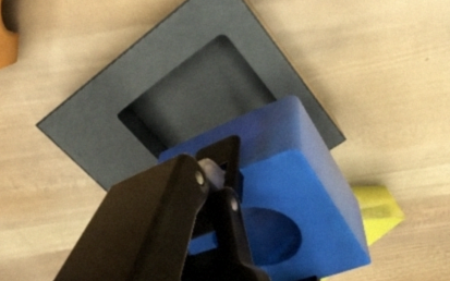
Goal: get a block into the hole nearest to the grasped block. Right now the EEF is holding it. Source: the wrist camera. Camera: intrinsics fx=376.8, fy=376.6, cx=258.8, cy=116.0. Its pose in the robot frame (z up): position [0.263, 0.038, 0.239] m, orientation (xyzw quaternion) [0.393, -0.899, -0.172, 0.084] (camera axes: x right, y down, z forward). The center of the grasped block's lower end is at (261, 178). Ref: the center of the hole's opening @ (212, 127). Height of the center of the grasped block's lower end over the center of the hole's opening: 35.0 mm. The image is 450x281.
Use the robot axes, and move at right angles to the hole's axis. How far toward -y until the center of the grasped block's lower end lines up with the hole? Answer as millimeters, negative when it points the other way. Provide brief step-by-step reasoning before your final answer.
Move to the right ≈ -28.9 mm, along [-0.75, -0.66, 0.00]
Move further from the camera ≈ -10.2 mm, along [-0.66, 0.75, 0.00]
y: -28.9 × -0.66 + -10.2 × 0.75 = 11.4 mm
So: -11.4
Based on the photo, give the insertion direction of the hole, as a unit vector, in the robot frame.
[0.00, 0.00, -1.00]
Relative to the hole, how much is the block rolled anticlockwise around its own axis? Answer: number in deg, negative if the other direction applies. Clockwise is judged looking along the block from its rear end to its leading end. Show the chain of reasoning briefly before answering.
Across its leading end, its midline runs from (199, 201) to (330, 151)
Matched to the hole, that would run from (205, 207) to (325, 144)
So it's rolled about 8° clockwise
So: -8
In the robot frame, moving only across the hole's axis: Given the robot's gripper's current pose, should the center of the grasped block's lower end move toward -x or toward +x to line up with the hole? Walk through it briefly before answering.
Move to the right ≈ -28.9 mm, along [-0.75, -0.66, 0.00]
Move further from the camera ≈ -10.2 mm, along [-0.66, 0.75, 0.00]
x: -28.9 × -0.75 + -10.2 × -0.66 = 28.4 mm
So: +x
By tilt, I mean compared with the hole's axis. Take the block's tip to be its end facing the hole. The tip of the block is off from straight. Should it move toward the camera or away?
away
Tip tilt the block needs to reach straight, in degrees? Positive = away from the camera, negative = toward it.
+12°
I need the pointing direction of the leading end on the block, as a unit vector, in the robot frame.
[0.10, -0.18, -0.98]
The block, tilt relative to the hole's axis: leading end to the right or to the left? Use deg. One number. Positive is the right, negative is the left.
2
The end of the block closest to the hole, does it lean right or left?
It leans right.
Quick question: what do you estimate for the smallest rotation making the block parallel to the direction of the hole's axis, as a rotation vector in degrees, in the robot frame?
[10, 6, 0]
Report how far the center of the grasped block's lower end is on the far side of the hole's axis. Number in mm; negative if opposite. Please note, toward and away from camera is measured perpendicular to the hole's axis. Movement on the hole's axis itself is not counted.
10.2
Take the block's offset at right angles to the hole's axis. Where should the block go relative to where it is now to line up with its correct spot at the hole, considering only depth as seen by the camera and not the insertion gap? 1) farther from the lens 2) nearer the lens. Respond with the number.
2
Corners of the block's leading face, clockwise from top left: (156, 153), (294, 90), (359, 201), (236, 242)
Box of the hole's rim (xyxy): [114, 30, 307, 207]
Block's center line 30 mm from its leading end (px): (258, 224)
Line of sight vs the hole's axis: 24°
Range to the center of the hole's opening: 22.1 cm
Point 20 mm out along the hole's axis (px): (208, 142)
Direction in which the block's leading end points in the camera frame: [0.05, -0.55, 0.83]
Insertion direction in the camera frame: [-0.02, -0.38, 0.93]
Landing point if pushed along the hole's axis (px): (259, 147)
